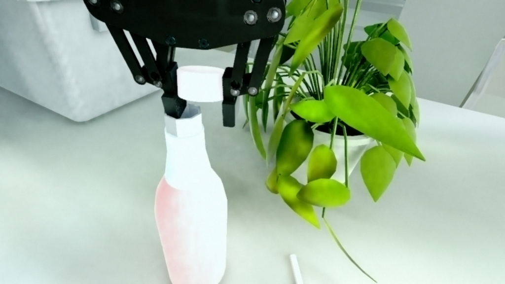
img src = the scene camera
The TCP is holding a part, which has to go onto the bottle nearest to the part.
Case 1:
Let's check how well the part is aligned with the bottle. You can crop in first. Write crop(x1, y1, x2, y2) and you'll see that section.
crop(140, 20, 290, 170)
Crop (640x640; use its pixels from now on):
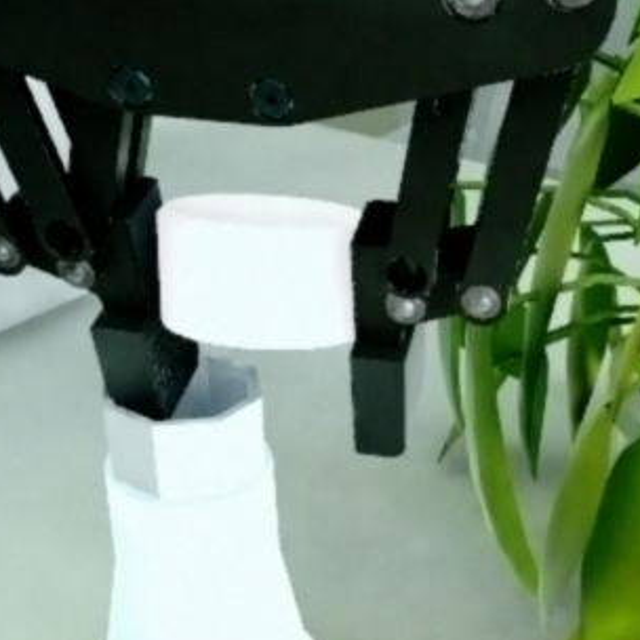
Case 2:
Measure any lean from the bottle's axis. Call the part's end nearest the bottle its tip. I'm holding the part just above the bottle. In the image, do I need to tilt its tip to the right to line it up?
Yes
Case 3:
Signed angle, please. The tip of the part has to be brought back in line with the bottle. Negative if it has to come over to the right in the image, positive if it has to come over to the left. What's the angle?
-3°
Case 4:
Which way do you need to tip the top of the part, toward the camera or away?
toward
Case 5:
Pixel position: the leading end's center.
(267, 321)
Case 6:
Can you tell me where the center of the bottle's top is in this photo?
(182, 386)
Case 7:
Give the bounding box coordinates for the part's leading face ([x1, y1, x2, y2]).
[161, 297, 369, 349]
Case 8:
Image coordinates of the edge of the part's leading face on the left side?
(161, 318)
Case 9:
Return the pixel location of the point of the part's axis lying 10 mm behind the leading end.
(267, 252)
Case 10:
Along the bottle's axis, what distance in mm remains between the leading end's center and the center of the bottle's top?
11.6 mm
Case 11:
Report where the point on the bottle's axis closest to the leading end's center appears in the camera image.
(175, 316)
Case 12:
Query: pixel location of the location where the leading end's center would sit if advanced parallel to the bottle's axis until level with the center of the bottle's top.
(270, 390)
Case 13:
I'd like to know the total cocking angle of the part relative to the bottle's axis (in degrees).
11
